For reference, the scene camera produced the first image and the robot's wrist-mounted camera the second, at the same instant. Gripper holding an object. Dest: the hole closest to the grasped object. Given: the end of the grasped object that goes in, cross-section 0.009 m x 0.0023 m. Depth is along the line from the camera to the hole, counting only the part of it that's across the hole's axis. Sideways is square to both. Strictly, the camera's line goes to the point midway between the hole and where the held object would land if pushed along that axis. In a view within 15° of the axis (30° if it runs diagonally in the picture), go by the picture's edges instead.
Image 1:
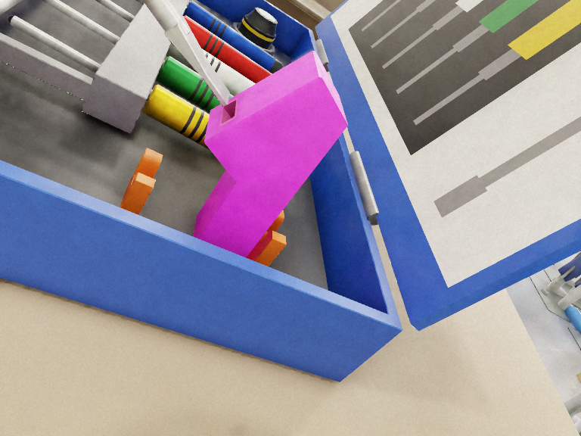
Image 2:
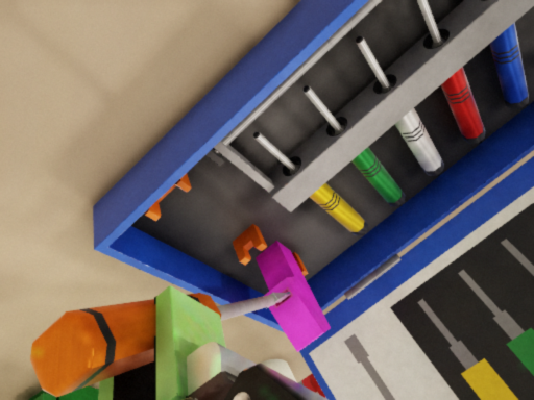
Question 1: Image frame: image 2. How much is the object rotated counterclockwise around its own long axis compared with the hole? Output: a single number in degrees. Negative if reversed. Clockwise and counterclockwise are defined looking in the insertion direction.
0
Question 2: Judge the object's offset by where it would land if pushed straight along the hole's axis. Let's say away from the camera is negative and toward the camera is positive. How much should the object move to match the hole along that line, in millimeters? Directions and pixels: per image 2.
-2.8 mm
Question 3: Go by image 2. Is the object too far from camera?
No
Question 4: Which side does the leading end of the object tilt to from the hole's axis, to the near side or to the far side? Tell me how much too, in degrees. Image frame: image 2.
1° to the far side
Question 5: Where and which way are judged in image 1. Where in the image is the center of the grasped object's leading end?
(226, 100)
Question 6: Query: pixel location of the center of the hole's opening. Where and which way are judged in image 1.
(228, 111)
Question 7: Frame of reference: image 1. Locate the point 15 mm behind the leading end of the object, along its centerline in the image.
(197, 58)
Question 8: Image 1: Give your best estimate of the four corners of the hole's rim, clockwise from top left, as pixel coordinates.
(223, 106), (236, 99), (234, 116), (221, 124)
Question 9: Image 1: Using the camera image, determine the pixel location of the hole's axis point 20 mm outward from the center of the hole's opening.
(188, 55)
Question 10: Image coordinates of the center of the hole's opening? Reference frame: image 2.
(281, 298)
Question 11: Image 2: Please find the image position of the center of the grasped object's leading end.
(284, 296)
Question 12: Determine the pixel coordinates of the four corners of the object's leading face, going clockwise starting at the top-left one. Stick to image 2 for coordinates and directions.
(278, 299), (289, 291), (291, 293), (279, 302)
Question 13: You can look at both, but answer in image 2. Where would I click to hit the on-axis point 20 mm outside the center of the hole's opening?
(270, 301)
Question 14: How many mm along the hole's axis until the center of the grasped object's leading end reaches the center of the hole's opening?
2.4 mm
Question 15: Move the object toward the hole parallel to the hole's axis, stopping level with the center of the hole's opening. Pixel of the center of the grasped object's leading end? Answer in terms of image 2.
(285, 296)
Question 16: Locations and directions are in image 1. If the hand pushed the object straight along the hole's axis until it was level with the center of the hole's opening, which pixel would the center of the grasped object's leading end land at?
(231, 106)
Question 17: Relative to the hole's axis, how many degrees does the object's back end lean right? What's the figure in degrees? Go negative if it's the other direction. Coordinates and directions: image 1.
0
